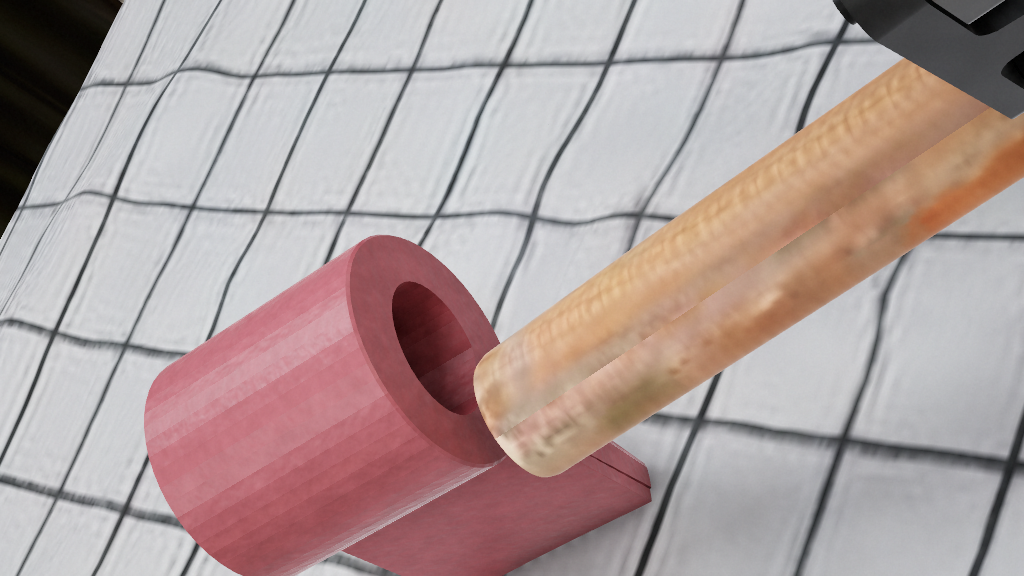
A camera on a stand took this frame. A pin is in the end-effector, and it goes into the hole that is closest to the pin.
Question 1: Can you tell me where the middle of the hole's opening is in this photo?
(437, 347)

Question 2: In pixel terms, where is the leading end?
(514, 419)

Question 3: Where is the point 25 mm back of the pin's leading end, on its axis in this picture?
(616, 350)

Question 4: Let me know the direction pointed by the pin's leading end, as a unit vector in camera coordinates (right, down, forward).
[-0.73, 0.53, 0.43]

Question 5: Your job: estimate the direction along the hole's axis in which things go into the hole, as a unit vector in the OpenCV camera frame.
[-0.77, 0.47, 0.43]

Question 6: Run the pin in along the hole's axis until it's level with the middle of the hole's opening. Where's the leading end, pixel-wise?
(480, 439)

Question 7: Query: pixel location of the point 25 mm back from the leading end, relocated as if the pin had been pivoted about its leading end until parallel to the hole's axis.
(622, 359)

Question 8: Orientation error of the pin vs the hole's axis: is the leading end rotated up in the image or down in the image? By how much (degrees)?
Down, 4°

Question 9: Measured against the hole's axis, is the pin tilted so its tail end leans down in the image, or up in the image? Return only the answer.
Up
